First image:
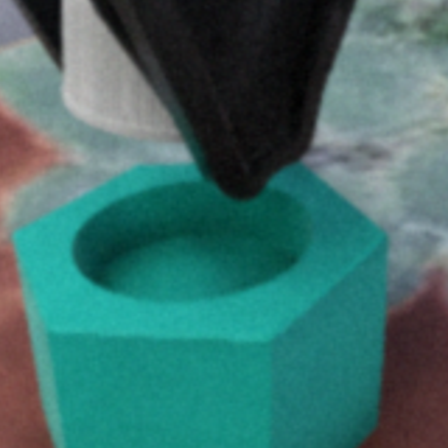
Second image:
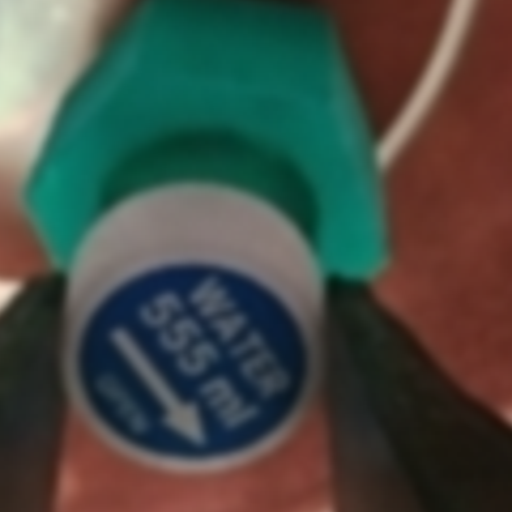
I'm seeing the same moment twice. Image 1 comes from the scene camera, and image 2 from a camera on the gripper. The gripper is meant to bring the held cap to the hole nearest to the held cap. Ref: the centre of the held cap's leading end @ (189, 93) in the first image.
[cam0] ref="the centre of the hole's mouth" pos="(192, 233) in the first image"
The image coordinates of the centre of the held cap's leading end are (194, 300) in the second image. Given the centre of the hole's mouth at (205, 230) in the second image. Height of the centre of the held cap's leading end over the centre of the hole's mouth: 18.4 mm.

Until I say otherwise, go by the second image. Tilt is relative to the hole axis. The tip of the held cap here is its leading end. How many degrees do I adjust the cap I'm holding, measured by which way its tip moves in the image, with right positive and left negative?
3.1°
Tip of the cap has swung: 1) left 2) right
1
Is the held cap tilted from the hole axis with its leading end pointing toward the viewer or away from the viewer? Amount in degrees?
6.6 degrees away
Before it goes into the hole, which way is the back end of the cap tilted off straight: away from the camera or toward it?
The back end is tilted 6.6° toward the camera.
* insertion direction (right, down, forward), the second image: [0.07, -0.51, 0.86]
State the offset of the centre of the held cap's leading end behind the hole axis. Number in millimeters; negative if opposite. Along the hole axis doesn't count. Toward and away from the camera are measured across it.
-2
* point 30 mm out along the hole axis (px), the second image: (185, 370)
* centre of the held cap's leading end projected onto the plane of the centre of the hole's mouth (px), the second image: (206, 220)
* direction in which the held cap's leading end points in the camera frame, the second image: [0.00, -0.41, 0.91]
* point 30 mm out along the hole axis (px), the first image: (165, 0)
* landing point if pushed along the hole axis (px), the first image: (203, 230)
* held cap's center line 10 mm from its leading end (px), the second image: (193, 342)
